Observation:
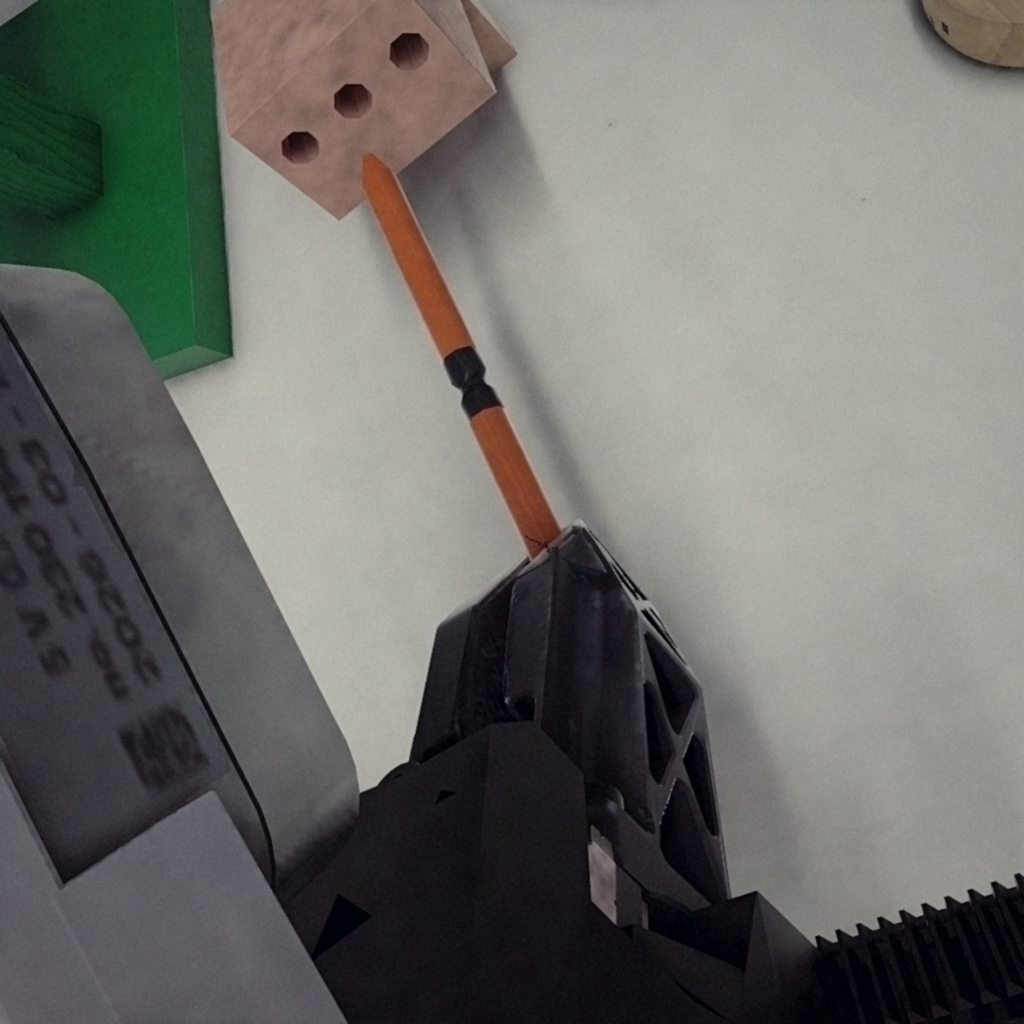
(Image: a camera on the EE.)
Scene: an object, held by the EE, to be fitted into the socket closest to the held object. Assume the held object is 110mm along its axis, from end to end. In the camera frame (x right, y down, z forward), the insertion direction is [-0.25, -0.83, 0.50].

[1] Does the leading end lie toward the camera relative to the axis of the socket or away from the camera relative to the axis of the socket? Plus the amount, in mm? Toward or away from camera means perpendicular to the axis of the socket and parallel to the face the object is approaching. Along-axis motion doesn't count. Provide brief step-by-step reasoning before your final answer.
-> Leading end at (368, 158), socket at (353, 101)
Gap along the axis ≈ 18.8 mm
Pushed straight in, it lands at (352, 100)
Its miss has a component of 1.1 px toward the camera
Scale that way ≈ 4.37 px/mm
Offset = 1.1 / 4.37 = 0.3 mm
So: Toward, 0.3 mm

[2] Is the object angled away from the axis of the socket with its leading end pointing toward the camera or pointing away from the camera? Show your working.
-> If it were straight, the object would be seen about 38° from end-on
It's seen about 50° from end-on
Its tail end leans 50 - 38 = 12° away from the camera, so its leading end points toward the camera
So: Toward

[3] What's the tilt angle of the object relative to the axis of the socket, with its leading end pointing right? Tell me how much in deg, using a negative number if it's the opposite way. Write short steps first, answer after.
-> Leading end at (368, 158)
50 mm back along its center line: (463, 364)
If it were straight, that would be at (417, 344)
The difference has a component of 40.4 px right
At about 5.67 px/mm, that's 40.4 / 5.67 = 7.1 mm
Its tail end leans asin(7.1 / 50) = 8° that way, so its leading end points left
So: -8

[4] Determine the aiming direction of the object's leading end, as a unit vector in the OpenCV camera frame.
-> [-0.39, -0.87, 0.31]

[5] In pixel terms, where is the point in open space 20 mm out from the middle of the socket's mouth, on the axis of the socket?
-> (369, 162)

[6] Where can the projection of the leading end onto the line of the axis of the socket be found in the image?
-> (368, 159)
